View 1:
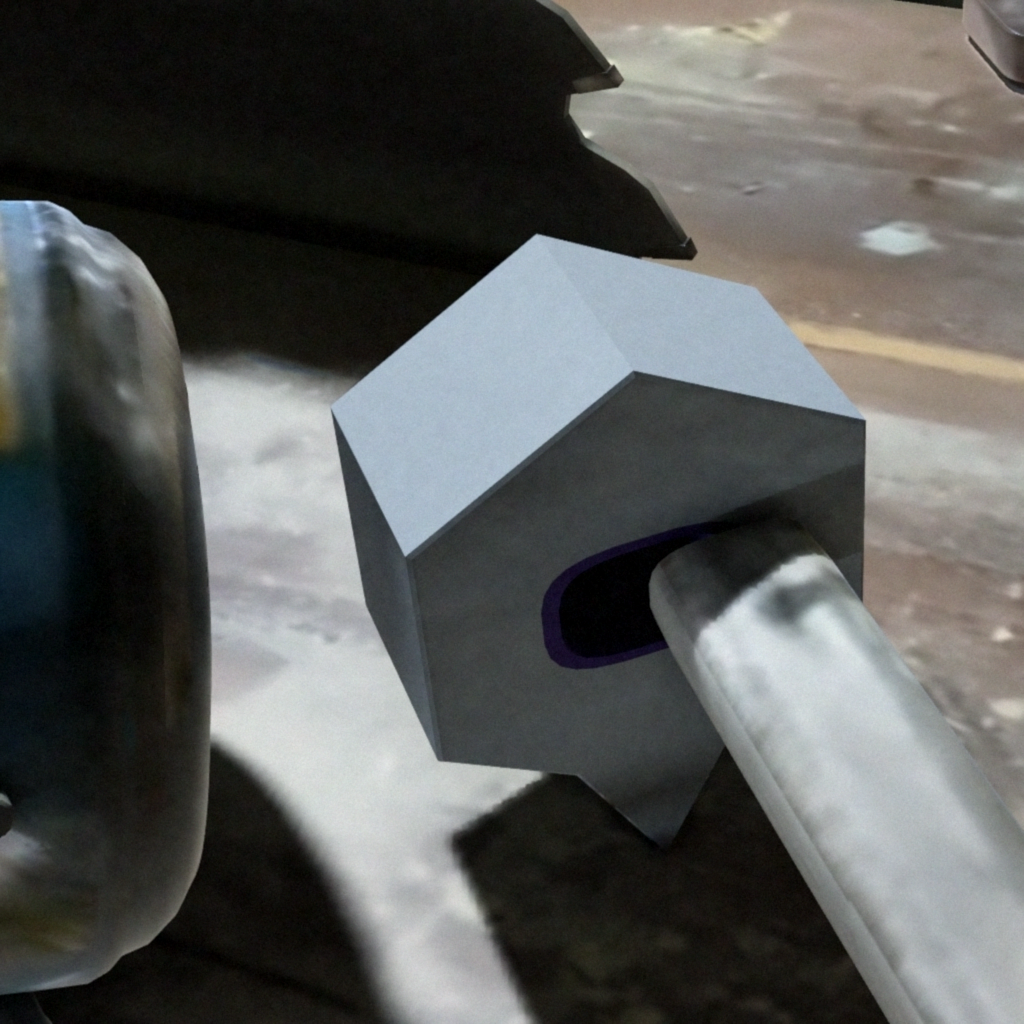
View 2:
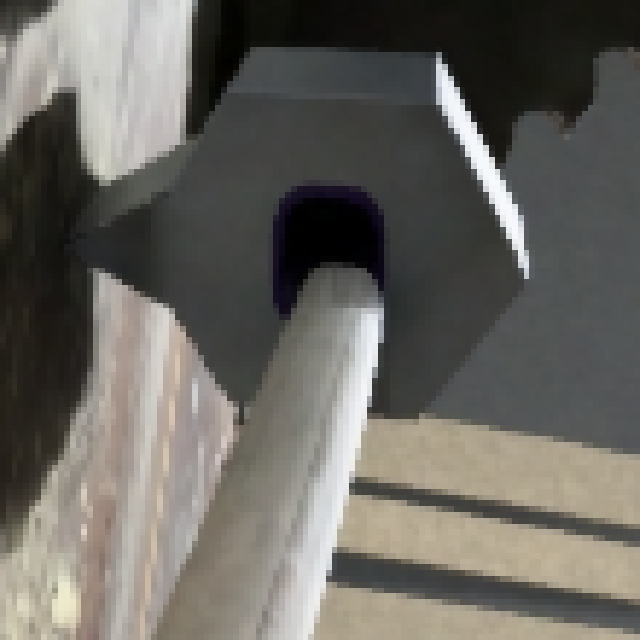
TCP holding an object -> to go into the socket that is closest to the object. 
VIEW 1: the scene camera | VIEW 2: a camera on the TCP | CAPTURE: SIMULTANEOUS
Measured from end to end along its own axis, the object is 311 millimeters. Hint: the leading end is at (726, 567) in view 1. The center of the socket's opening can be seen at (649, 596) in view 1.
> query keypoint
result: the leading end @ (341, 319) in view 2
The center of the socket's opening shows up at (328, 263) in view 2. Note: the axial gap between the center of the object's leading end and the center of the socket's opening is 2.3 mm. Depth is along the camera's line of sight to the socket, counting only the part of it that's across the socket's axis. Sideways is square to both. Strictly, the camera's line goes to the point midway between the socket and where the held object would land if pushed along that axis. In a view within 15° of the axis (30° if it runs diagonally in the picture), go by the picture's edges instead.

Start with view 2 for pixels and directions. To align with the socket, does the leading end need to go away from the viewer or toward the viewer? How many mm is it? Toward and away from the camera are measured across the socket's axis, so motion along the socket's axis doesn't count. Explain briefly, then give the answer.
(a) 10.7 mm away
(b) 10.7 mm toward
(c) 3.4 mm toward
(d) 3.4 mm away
View 2: leading end at (341, 319), socket at (328, 263)
View 1: leading end at (726, 567), socket at (649, 596)
Let g be the gap along the axis, d the offset away from view 2's camera, and s the offset to the right in view 2
s ≈ 4.7 mm
In view 2 it looks 10.7 mm out along the axis: 0.4 g + 0.92 d - 0.02 s = 10.7
In view 1 it looks 2.4 mm out along the axis: 0.71 g + 0.34 d - 0.62 s = 2.4
Solving: g = 2.4 mm, d = 10.7 mm
=> b
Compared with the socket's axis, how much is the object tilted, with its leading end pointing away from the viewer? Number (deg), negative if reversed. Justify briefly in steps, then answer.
Leading end at (341, 319)
50 mm back along its center line: (299, 449)
If it were straight, that would be at (318, 447)
The difference has a component of 6.2 px away from the viewer
At about 5.02 px/mm, that's 6.2 / 5.02 = 1.2 mm
Its back end leans asin(1.2 / 50) = 1° that way, so its leading end points toward the viewer
=> -1
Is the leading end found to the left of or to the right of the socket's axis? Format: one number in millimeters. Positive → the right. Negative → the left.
4.7
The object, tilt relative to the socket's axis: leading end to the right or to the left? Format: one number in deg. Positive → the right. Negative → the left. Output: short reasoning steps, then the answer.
Leading end at (341, 319)
50 mm back along its center line: (299, 449)
If it were straight, that would be at (318, 447)
The difference has a component of 18.5 px to the left
At about 5.92 px/mm, that's 18.5 / 5.92 = 3.1 mm
Its back end leans asin(3.1 / 50) = 4° that way, so its leading end points to the right
=> 4
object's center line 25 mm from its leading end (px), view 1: (801, 682)
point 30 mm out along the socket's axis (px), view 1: (732, 728)
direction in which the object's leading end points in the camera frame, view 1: [-0.35, -0.62, 0.70]
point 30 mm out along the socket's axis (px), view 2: (314, 327)
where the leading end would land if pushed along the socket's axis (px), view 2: (342, 315)
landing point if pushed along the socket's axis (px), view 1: (719, 558)
